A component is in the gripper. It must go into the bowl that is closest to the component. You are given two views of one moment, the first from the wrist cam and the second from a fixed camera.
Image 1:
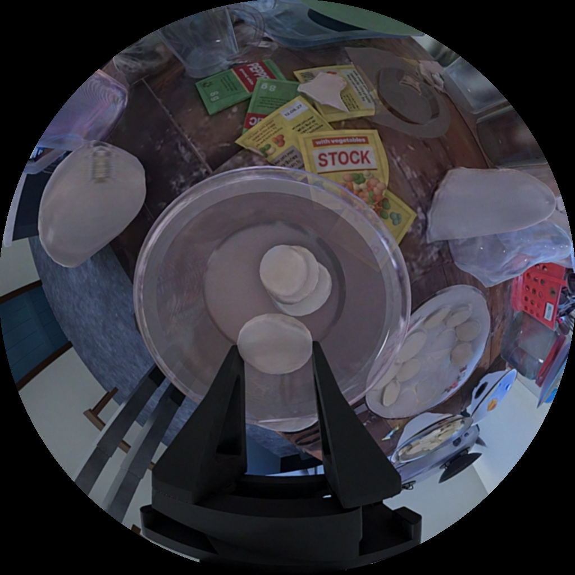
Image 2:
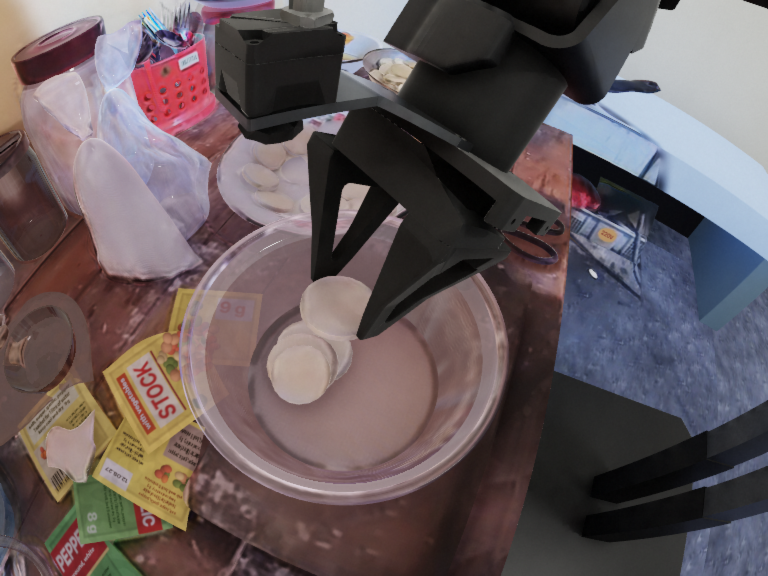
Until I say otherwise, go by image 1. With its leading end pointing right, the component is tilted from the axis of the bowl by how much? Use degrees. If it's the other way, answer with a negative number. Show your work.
Leading end at (275, 343)
10 mm back along its center line: (274, 357)
If it were straight, that would be at (273, 354)
The difference has a component of 0.9 px right
At about 2.03 px/mm, that's 0.9 / 2.03 = 0.4 mm
Its tail end leans asin(0.4 / 10) = 2° that way, so its leading end points left
=> -2

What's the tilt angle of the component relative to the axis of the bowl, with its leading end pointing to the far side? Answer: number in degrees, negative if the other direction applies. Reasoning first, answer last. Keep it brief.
Leading end at (275, 343)
10 mm back along its center line: (274, 357)
If it were straight, that would be at (273, 354)
The difference has a component of 2.5 px to the far side
At about 1.59 px/mm, that's 2.5 / 1.59 = 1.6 mm
Its tail end leans asin(1.6 / 10) = 9° that way, so its leading end points to the near side
=> -9

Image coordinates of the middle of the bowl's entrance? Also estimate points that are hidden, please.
(262, 336)

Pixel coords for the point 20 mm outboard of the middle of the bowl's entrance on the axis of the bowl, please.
(257, 358)

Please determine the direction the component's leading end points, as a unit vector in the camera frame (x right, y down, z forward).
[0.00, -0.45, 0.90]

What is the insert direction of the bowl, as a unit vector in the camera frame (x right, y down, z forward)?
[0.01, -0.29, 0.96]

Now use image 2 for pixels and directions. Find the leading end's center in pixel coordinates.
(338, 309)

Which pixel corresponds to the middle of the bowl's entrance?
(344, 326)

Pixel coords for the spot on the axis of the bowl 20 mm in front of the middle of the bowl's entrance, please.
(344, 306)

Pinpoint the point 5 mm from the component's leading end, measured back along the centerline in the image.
(340, 303)

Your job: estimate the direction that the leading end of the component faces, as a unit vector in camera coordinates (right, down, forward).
[-0.23, 0.65, 0.73]

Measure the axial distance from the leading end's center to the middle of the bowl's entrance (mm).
5.4 mm

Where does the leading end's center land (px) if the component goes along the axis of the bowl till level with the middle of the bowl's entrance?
(338, 315)

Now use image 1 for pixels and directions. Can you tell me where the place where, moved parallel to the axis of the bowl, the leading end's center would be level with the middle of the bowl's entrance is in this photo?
(275, 338)
